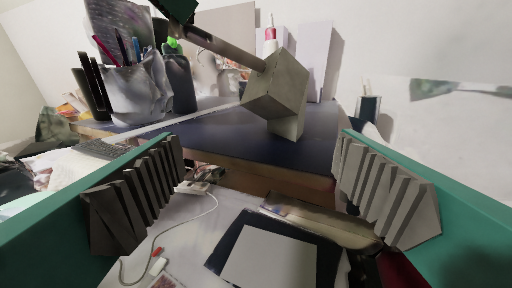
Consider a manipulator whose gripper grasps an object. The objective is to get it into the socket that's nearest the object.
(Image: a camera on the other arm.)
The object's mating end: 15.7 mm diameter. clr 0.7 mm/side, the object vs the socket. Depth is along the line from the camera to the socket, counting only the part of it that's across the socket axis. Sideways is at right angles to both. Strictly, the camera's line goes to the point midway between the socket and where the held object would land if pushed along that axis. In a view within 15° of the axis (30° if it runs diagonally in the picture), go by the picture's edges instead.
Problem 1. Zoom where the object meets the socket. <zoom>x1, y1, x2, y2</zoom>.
<zoom>210, 0, 310, 100</zoom>
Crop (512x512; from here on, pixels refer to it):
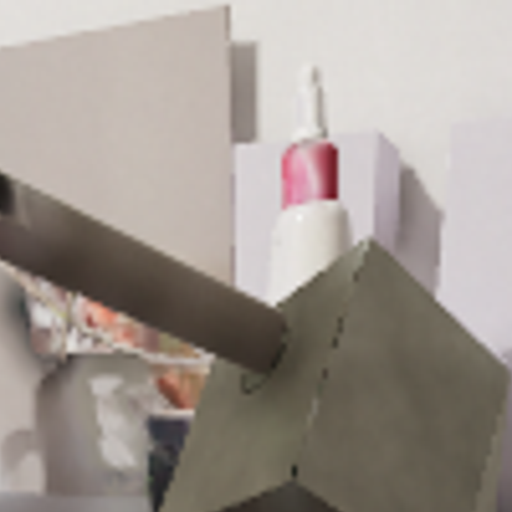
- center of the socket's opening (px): [263, 359]
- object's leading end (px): [267, 342]
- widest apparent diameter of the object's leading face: 70 px
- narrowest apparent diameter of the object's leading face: 25 px
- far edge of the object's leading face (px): [257, 335]
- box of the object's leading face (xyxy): [251, 309, 285, 374]
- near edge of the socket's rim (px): [273, 366]
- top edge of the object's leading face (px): [281, 309]
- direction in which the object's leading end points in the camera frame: [0.86, 0.16, 0.48]
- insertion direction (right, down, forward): [0.78, 0.34, 0.52]
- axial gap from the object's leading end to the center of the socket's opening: 4 mm
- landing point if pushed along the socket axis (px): [280, 352]
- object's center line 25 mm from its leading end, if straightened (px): [187, 279]
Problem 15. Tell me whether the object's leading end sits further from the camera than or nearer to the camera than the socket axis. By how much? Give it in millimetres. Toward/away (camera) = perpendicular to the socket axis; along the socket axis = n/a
Can't tell exactly from this view: somewhere between 21 mm nearer and 5 mm nearer. I'd look again from closer, or from another side.
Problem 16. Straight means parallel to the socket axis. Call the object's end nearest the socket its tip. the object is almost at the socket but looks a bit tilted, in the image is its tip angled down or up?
its tip is angled up.
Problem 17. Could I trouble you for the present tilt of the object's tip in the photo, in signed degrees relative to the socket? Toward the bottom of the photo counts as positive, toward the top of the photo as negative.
-11°
